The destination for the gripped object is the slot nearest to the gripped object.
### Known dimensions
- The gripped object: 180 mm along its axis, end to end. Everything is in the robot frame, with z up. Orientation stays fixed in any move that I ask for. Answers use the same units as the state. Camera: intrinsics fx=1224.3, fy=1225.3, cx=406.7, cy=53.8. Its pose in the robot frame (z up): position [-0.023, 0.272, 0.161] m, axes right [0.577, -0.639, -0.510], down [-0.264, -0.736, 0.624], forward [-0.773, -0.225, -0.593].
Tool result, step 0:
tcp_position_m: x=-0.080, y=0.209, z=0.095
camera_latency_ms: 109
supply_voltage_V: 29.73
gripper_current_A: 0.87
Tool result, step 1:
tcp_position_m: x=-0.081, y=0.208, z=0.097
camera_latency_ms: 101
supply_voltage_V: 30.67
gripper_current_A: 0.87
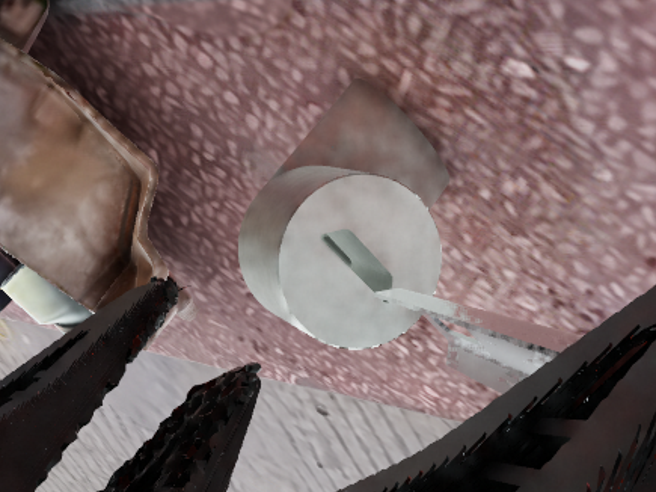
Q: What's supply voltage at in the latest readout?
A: 30.67 V
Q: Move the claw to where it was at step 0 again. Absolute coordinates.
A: x=-0.080, y=0.209, z=0.095
